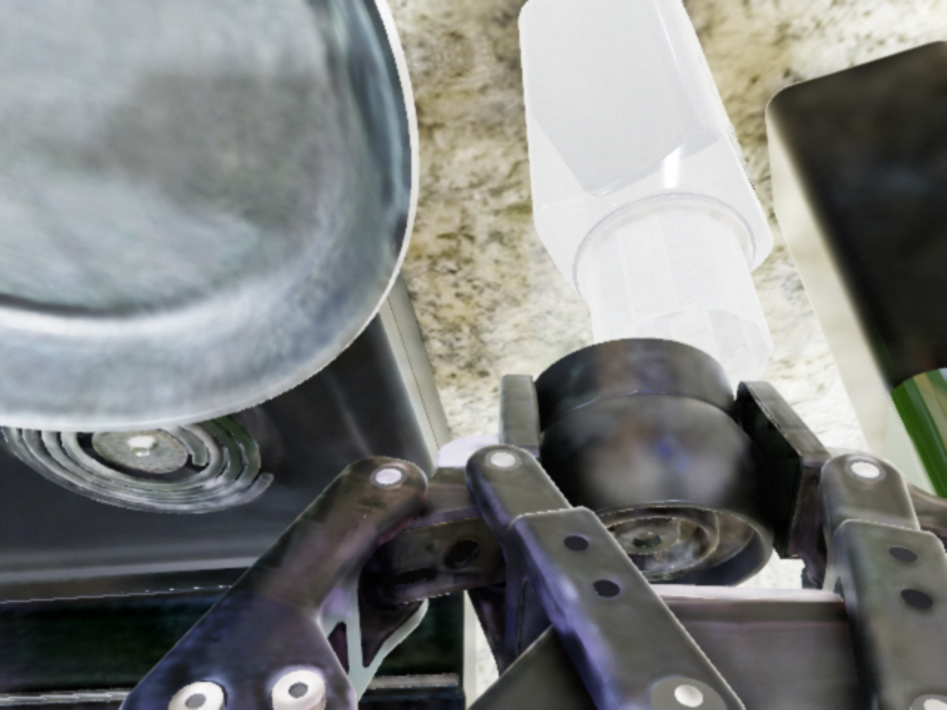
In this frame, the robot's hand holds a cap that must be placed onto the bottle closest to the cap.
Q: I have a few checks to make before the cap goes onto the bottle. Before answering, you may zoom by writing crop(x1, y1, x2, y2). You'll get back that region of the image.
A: crop(240, 170, 780, 710)
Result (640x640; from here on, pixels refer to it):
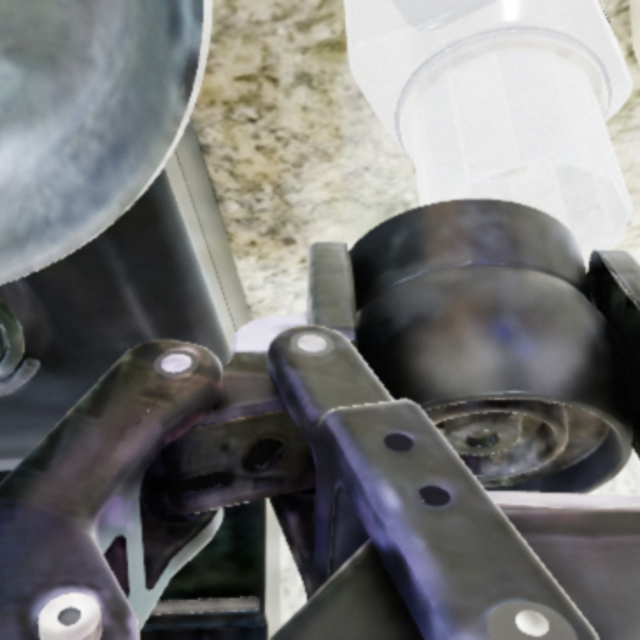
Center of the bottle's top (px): (526, 228)
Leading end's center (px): (457, 277)
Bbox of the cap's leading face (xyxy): [338, 197, 580, 341]
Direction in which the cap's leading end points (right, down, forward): [0.01, -0.76, 0.65]
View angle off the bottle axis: 53°
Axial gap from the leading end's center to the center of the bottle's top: 11.6 mm
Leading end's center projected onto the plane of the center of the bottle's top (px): (450, 231)
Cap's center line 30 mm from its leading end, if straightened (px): (479, 416)
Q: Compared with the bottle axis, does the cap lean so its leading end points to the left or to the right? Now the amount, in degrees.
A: 0°
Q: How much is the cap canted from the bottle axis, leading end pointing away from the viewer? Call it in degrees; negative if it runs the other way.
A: 1
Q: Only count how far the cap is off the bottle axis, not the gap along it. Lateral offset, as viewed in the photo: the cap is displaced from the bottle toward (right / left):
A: Left
